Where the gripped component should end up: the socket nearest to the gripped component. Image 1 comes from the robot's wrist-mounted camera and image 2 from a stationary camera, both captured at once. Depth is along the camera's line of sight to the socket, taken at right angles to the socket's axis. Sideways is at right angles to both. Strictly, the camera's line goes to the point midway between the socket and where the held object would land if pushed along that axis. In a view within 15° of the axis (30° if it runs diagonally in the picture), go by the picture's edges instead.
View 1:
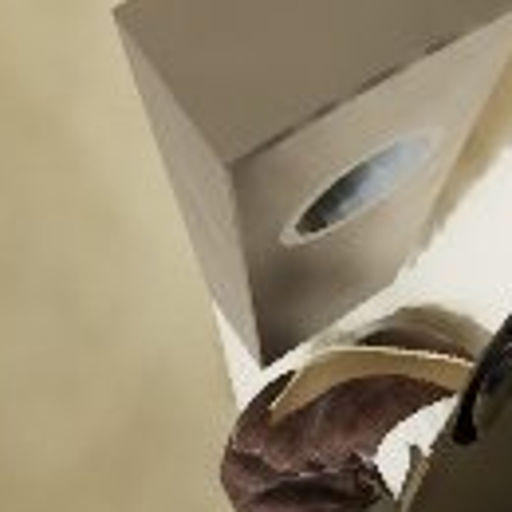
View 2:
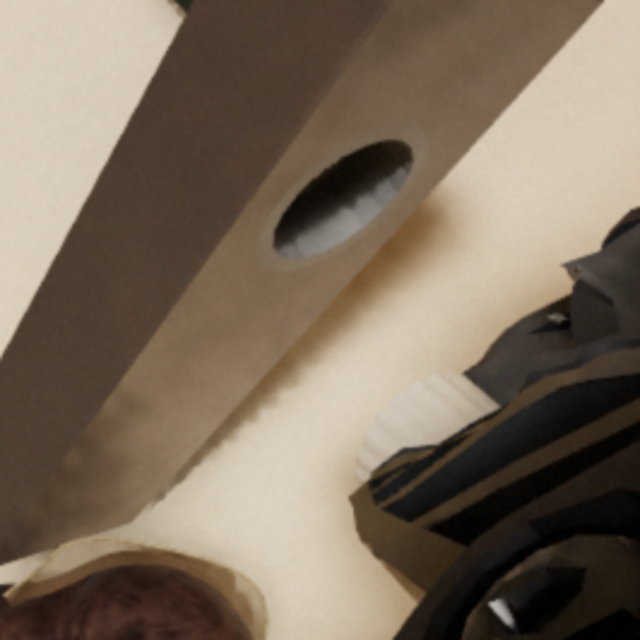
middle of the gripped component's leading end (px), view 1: (437, 434)
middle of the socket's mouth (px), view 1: (363, 186)
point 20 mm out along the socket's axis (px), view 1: (465, 329)
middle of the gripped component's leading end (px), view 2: (415, 438)
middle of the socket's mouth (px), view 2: (343, 203)
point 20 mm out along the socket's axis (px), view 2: (443, 342)
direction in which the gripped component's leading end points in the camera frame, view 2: [-0.51, -0.56, 0.66]
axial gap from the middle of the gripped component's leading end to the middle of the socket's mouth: 28 mm
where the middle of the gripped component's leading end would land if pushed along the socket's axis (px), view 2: (272, 230)
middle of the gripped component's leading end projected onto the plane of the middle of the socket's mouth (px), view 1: (298, 237)

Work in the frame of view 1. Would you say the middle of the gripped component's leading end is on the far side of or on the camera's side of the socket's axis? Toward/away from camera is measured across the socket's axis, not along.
far side

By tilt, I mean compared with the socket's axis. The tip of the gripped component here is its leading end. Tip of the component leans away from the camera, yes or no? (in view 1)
Yes

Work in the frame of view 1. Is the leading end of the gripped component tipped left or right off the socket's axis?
right

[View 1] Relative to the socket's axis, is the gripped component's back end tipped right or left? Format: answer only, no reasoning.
left

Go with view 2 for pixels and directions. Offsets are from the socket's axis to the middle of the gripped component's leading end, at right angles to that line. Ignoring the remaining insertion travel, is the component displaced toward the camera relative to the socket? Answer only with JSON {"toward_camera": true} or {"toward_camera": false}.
{"toward_camera": true}

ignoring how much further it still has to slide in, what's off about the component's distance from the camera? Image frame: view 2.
it's too close
